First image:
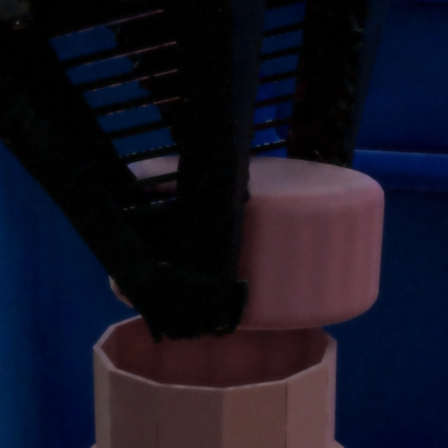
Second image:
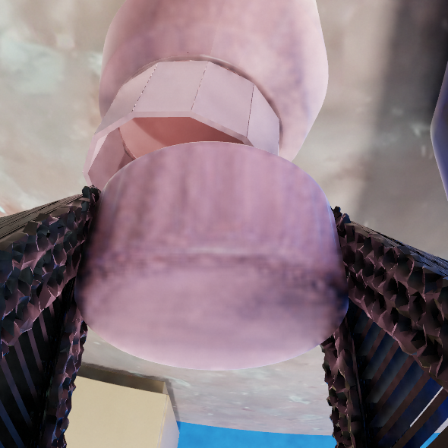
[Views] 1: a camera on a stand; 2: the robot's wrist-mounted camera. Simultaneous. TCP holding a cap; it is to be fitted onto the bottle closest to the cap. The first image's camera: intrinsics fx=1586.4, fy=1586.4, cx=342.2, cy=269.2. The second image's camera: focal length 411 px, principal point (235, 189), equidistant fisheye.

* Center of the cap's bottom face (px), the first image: (244, 299)
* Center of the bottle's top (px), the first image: (215, 344)
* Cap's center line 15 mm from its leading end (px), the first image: (247, 226)
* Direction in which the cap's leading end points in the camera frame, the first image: [-0.06, 0.98, 0.21]
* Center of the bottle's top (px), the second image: (177, 193)
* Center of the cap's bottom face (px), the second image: (213, 226)
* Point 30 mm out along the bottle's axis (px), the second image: (147, 304)
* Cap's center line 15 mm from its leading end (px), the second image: (211, 283)
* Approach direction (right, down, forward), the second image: [0.10, -0.70, 0.70]
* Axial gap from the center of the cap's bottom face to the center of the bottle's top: 6.5 mm
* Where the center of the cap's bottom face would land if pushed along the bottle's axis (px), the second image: (217, 206)
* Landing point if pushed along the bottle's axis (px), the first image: (243, 329)

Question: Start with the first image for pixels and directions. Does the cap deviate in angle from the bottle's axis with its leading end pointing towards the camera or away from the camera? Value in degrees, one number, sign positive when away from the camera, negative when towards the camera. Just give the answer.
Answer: -6

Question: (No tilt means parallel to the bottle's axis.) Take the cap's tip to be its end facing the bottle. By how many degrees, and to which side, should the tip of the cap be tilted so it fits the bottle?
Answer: 3° to the right

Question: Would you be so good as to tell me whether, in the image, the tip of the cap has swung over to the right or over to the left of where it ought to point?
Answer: It has swung 3° over to the left.

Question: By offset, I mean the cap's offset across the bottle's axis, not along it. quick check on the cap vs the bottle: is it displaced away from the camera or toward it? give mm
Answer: away from the camera, 8.3 mm

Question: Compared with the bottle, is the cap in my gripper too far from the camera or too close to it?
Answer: It's too far from the camera.

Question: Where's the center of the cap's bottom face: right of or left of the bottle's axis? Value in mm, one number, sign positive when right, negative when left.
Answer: +5.7

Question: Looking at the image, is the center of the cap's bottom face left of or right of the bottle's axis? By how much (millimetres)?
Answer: 5.7 mm right

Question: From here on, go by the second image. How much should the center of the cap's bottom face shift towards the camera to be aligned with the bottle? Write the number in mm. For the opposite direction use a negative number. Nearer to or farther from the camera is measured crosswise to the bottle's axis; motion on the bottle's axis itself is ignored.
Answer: +1.2

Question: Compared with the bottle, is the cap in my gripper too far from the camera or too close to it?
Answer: It's too far from the camera.
